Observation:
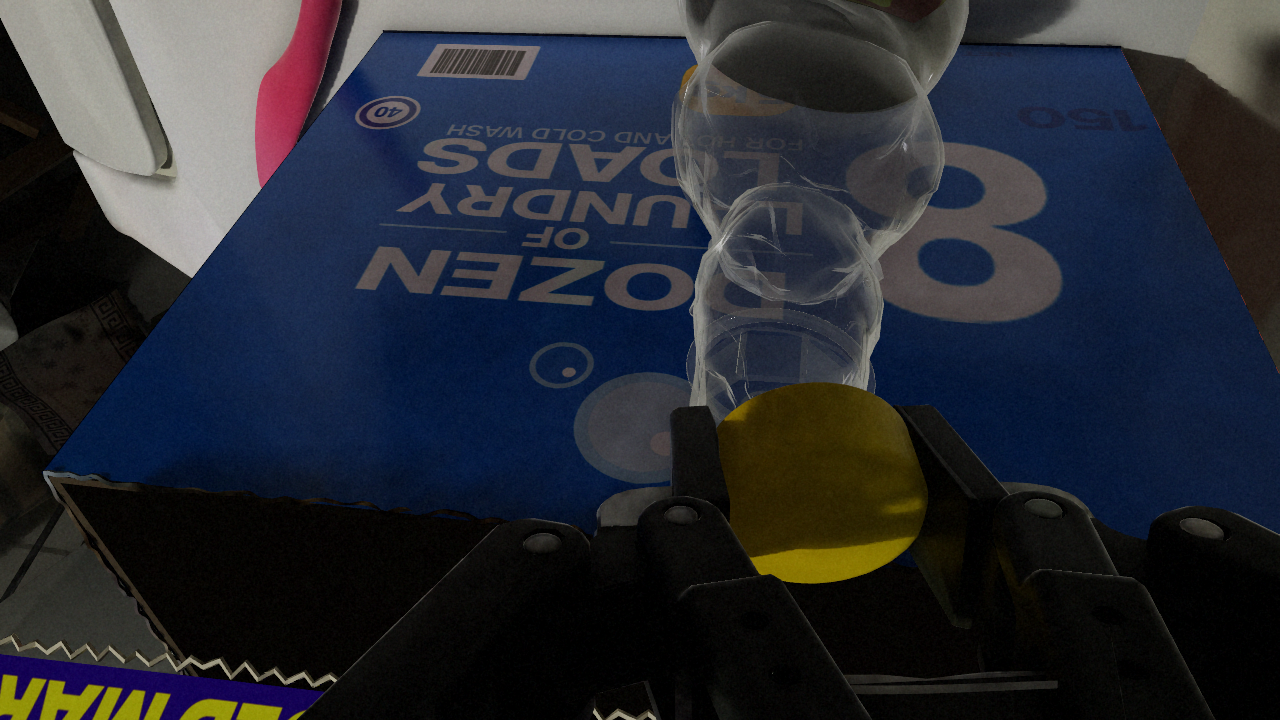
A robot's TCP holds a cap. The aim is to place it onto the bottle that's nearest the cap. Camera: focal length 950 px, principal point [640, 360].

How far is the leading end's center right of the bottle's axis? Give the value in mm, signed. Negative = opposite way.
6.9

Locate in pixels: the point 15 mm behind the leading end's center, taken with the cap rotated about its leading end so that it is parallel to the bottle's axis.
[803, 524]

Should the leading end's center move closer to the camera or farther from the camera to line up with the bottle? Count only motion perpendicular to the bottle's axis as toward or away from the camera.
Farther

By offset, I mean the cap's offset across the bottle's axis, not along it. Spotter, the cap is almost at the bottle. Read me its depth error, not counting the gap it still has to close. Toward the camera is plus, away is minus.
+1.0 mm

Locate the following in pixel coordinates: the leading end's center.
[806, 454]

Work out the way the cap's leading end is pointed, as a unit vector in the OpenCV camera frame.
[-0.03, -0.65, 0.76]

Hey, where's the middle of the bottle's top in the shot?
[769, 432]

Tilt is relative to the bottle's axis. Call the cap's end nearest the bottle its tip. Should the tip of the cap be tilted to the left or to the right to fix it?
The tip should be tilted to the right.

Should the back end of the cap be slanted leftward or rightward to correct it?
It should be slanted leftward.

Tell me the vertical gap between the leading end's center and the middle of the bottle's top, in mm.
5.4 mm

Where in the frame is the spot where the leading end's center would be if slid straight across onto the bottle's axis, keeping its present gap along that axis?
[766, 455]

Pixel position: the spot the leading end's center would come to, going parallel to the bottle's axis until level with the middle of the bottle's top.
[808, 432]

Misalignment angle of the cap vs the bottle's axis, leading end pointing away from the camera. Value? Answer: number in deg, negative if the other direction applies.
3.0
